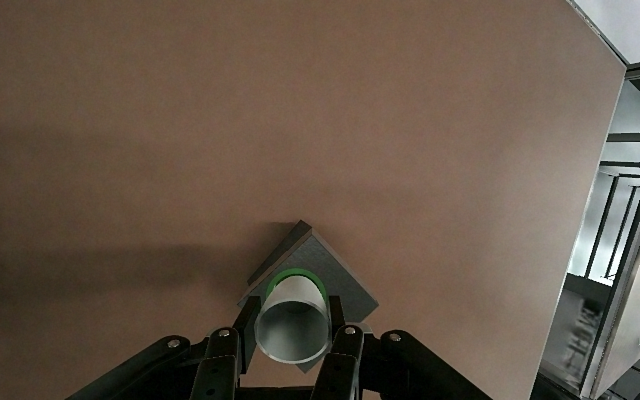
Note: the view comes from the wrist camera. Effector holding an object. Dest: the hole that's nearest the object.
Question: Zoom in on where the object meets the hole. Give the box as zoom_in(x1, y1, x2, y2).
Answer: zoom_in(230, 210, 400, 380)
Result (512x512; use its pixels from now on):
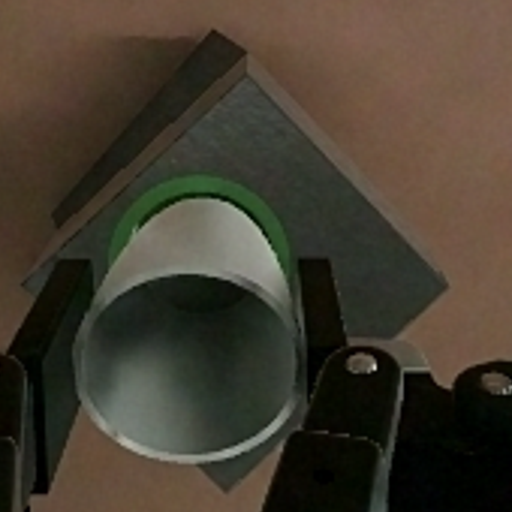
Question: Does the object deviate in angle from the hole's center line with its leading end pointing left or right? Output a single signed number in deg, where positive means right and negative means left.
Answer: -2
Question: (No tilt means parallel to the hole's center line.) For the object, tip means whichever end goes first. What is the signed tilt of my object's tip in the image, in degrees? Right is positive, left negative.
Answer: -2°
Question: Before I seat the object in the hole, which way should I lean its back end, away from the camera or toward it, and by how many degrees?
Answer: Toward the camera, by 12 degrees.
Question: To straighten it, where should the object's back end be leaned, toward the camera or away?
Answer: It should be leaned toward the camera.
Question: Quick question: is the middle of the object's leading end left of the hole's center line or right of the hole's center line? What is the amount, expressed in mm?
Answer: 0 mm
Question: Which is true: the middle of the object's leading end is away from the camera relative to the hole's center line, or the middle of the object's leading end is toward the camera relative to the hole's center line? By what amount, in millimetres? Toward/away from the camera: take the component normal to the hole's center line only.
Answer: toward, 20 mm
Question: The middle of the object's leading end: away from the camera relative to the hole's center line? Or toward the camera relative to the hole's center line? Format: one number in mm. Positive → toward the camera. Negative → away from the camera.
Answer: 20
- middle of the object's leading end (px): (202, 249)
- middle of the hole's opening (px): (199, 265)
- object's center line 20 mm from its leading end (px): (195, 308)
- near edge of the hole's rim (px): (212, 192)
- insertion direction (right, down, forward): [-0.02, -0.04, 1.00]
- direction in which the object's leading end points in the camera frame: [-0.02, -0.24, 0.97]
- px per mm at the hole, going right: 3.6
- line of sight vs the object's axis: 35°
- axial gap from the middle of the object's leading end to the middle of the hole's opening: 36 mm
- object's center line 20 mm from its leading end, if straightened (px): (195, 289)
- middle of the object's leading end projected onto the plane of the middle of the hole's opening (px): (211, 196)
